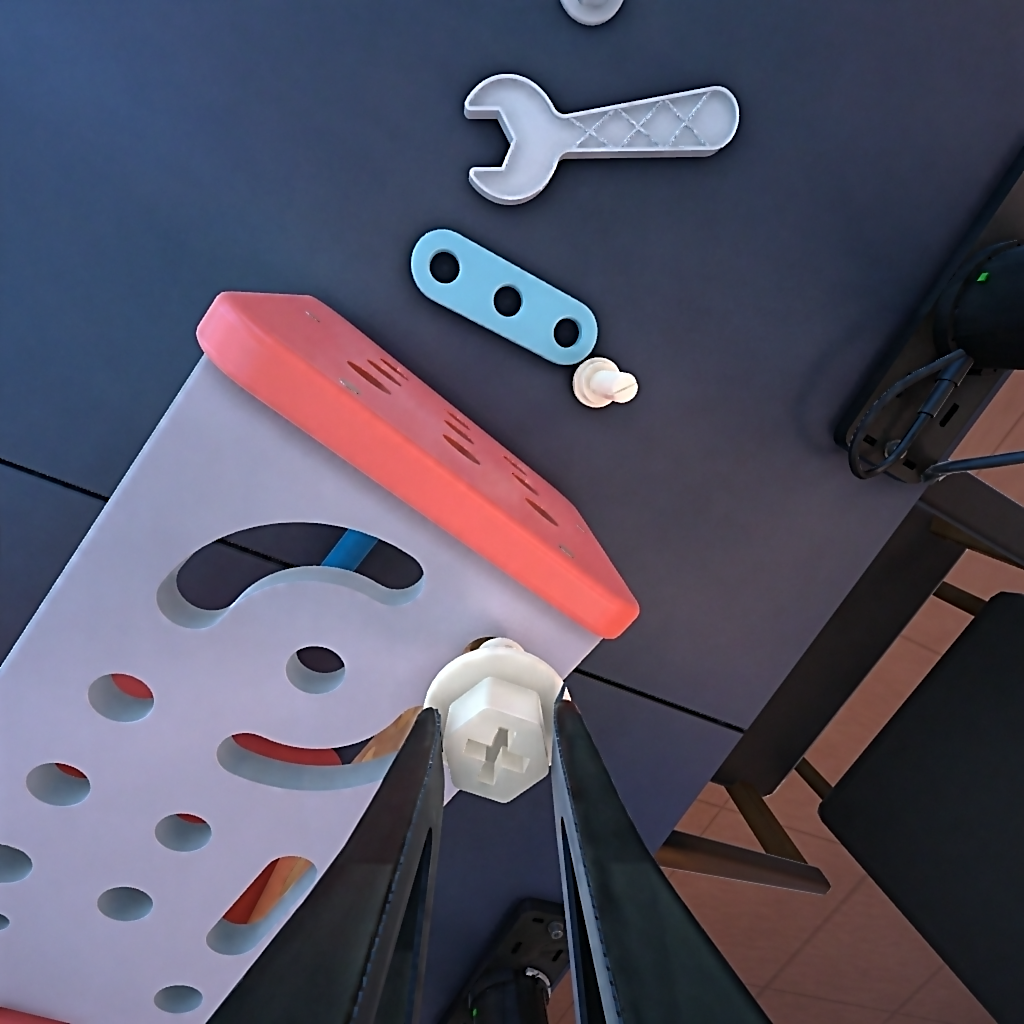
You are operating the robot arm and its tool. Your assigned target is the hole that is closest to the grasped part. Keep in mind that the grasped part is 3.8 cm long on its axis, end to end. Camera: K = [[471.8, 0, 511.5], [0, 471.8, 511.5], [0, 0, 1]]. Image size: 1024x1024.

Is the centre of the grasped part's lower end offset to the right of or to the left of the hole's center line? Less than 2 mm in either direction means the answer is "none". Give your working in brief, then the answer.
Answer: Leading end at [499, 657], hole at [487, 660]
Gap along the axis ≈ 4.4 mm
Pushed straight in, it lands at [498, 647]
Its miss has a component of 12.2 px to the right
Scale that way ≈ 3.53 px/mm
Offset = 12.2 / 3.53 = 3.5 mm
Answer: Right
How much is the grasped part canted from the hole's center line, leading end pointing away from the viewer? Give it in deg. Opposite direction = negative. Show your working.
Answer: Leading end at [499, 657]
30 mm back along its center line: [495, 729]
If it were straight, that would be at [512, 741]
The difference has a component of 13.1 px toward the viewer
At about 3.71 px/mm, that's 13.1 / 3.71 = 3.5 mm
Its back end leans asin(3.5 / 30) = 7° that way, so its leading end points away from the viewer
Answer: 7
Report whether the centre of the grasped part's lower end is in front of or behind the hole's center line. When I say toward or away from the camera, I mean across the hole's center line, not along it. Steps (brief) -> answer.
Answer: Leading end at [499, 657], hole at [487, 660]
Gap along the axis ≈ 4.4 mm
Pushed straight in, it lands at [498, 647]
Its miss has a component of 10.9 px toward the viewer
Scale that way ≈ 2.99 px/mm
Offset = 10.9 / 2.99 = 3.6 mm
Answer: In front
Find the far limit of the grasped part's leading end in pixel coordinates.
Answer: [502, 678]
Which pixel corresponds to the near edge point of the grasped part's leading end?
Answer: [497, 635]
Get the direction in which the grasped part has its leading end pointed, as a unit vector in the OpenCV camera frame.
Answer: [0.00, -0.21, 0.98]
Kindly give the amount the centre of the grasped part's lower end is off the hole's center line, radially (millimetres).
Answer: 5.0
